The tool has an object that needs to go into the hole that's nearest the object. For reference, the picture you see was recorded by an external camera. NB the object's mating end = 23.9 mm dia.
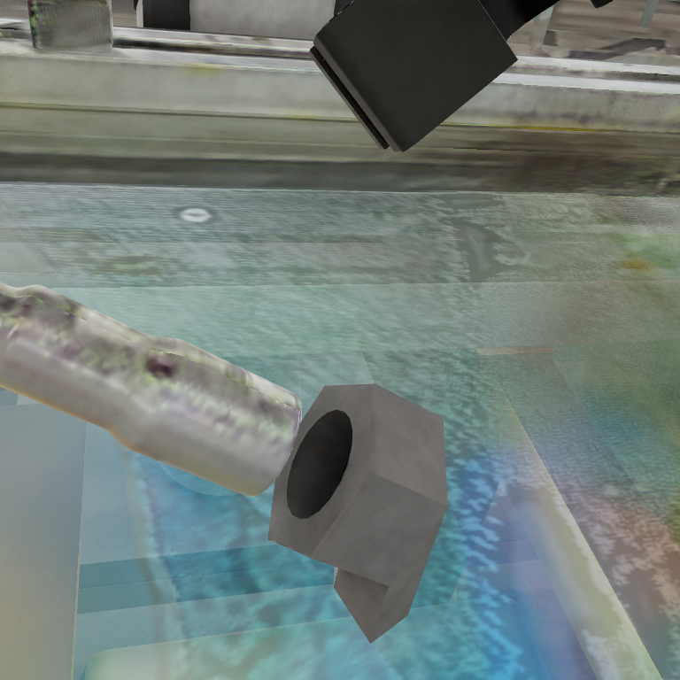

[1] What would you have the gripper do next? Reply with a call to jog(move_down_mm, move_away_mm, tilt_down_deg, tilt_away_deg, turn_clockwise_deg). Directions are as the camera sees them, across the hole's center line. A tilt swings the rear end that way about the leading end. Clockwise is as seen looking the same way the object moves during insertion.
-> jog(-0.2, -1.8, 1, -1, 0)
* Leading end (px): x=272, y=444
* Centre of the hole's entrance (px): x=318, y=462
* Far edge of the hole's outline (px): x=295, y=453
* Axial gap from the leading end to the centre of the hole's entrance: 11.1 mm
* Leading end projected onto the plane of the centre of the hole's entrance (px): x=314, y=462
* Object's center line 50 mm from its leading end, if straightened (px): x=46, y=347
